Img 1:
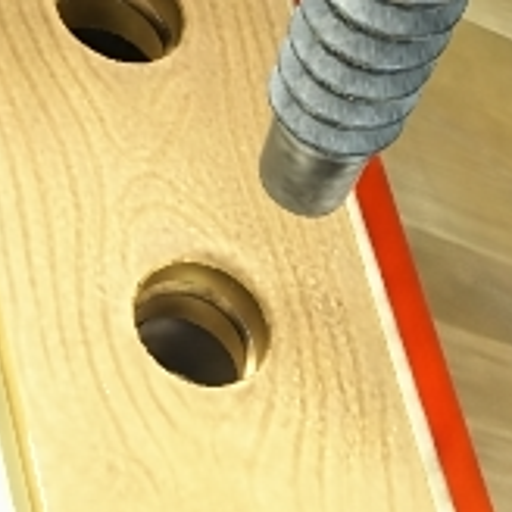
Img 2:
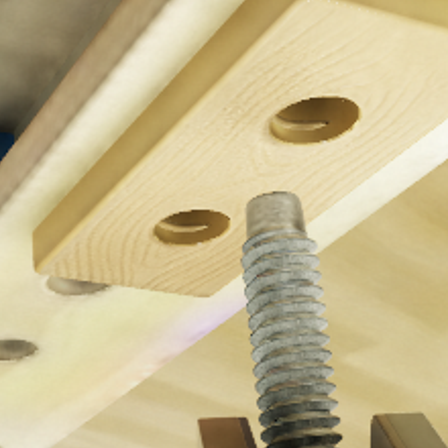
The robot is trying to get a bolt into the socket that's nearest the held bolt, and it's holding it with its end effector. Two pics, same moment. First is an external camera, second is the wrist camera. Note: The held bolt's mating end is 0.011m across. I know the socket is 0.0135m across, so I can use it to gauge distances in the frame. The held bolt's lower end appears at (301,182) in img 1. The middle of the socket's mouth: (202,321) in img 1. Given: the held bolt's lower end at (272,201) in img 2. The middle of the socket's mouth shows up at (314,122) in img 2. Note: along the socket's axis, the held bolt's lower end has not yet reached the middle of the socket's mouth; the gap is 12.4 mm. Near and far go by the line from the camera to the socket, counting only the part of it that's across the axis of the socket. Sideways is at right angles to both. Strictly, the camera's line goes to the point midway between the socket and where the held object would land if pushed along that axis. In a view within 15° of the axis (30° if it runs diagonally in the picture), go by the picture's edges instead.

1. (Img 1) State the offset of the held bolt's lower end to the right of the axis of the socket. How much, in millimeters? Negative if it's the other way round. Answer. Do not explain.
2

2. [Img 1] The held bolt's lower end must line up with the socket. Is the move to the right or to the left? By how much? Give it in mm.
left, 2 mm

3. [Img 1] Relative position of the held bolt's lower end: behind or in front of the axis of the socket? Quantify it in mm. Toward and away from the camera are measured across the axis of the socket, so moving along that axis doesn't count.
behind, 8 mm

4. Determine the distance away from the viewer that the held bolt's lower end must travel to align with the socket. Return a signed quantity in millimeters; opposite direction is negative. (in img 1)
-8

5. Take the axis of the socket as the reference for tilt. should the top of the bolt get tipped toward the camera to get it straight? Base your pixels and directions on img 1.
yes

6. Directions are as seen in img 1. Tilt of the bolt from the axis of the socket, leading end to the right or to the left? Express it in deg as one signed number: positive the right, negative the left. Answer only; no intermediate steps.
3
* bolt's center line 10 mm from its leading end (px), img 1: (346,79)
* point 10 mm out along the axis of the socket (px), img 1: (236,249)
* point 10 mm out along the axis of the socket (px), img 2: (324,179)
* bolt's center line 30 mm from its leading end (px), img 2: (295,391)
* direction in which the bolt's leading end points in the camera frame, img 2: [-0.05, -0.95, 0.31]
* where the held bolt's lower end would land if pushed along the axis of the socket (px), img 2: (262,130)
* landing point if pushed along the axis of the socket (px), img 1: (252,277)
